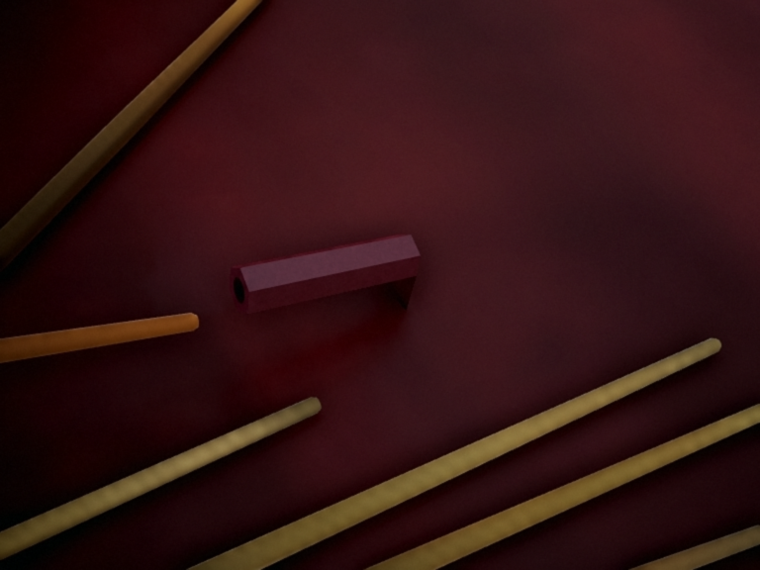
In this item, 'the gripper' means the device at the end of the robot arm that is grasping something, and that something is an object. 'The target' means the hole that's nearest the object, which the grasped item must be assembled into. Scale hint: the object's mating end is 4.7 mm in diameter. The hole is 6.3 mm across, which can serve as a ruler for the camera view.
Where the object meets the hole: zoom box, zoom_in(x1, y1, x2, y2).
zoom_in(60, 170, 290, 400)
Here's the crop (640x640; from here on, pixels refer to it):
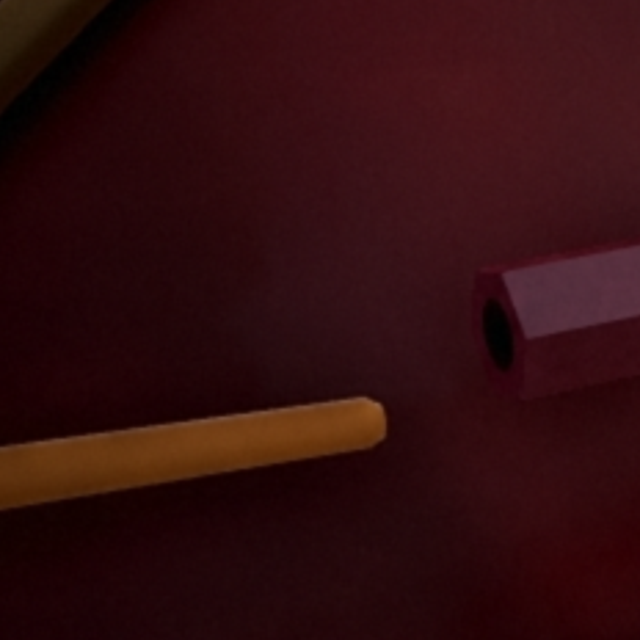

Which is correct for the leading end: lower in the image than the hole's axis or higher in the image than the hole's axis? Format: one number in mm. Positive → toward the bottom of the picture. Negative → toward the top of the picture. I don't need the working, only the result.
+5.0

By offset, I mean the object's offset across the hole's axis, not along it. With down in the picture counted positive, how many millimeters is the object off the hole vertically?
5.0 mm

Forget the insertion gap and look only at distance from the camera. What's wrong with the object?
Too far from the camera.

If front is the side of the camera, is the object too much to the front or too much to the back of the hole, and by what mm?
Too much to the back, 4.3 mm.

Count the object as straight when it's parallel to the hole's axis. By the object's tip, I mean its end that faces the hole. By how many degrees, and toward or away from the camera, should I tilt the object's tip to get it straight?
3 degrees, toward the camera.

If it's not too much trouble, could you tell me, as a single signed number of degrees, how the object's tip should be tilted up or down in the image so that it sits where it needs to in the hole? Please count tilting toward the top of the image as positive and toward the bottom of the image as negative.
+4°

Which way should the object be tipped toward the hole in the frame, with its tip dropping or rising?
rising
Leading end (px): [379, 420]
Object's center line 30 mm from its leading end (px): [10, 476]
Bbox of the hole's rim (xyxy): [482, 297, 513, 371]
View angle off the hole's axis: 69 degrees
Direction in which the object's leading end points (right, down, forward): [0.82, -0.12, 0.55]
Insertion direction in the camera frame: [0.84, -0.19, 0.50]

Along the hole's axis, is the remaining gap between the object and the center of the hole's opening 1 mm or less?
No
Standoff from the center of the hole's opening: 10.3 mm
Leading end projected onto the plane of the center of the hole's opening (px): [492, 395]
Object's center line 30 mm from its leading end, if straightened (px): [10, 502]
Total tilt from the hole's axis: 5 degrees
